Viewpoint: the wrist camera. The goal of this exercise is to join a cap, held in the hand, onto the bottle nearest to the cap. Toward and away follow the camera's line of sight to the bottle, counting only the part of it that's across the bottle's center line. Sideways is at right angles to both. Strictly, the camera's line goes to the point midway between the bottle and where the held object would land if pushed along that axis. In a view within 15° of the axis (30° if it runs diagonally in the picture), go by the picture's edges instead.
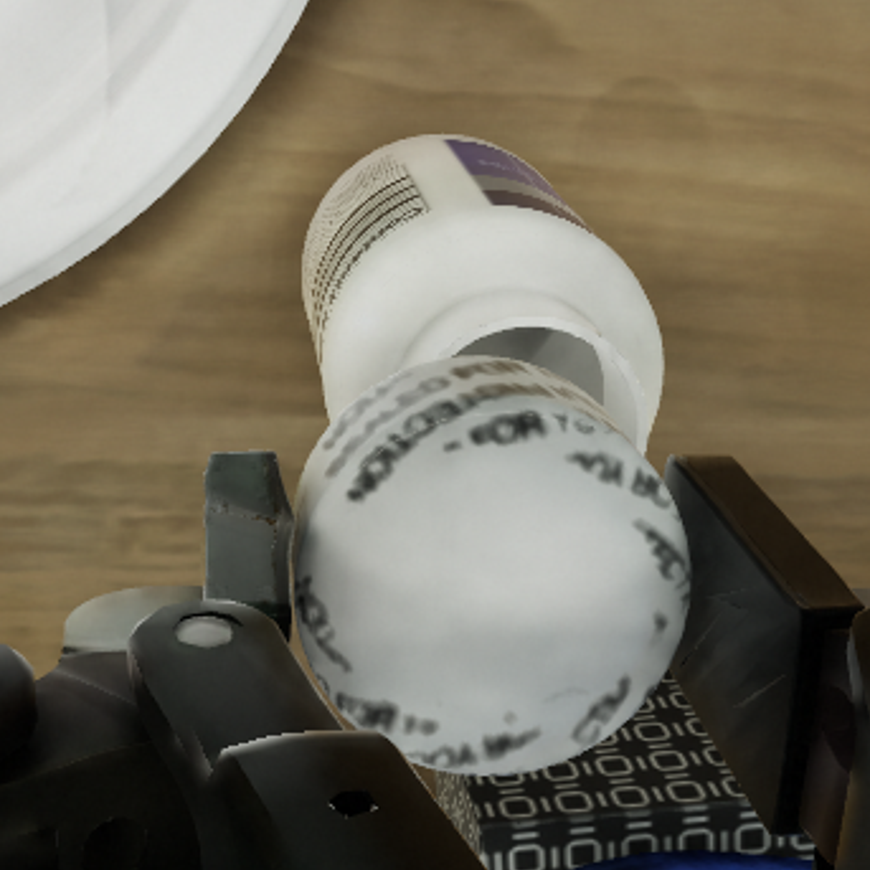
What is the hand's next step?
Shift the cap 10 mm right and 6 mm away from the camera. Then slide it straight on.
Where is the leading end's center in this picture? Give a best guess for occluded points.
[469, 526]
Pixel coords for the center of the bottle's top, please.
[524, 435]
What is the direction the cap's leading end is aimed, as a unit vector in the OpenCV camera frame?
[-0.06, -0.27, 0.96]
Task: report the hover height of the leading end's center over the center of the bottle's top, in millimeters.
29
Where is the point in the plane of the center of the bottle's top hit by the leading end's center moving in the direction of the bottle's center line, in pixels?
[431, 426]
